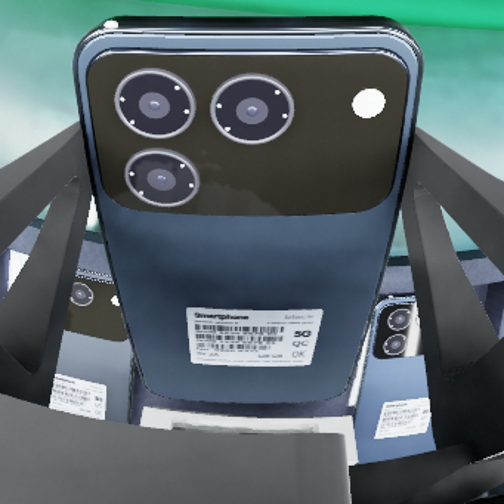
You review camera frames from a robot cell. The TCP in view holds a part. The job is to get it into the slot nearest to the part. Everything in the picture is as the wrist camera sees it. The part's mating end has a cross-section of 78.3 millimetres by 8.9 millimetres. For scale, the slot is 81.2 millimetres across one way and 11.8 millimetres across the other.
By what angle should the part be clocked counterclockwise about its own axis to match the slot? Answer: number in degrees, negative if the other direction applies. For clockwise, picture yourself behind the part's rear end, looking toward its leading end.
0
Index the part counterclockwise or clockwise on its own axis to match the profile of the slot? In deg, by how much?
0°
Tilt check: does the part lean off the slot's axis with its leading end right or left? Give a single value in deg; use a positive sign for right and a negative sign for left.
7
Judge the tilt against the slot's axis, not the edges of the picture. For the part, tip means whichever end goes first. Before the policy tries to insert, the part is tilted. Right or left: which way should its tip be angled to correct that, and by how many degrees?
Left, 7 degrees
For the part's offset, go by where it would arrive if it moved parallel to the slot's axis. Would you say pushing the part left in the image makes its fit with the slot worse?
Yes
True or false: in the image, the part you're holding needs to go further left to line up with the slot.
False
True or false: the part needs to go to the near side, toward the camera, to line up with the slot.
False
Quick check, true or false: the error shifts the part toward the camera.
True
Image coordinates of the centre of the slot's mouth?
(245, 431)
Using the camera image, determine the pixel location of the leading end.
(247, 396)
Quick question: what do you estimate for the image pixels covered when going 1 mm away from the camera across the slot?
1.5
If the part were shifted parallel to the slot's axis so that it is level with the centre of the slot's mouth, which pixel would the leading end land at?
(227, 452)
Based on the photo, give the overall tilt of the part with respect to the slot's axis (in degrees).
7°
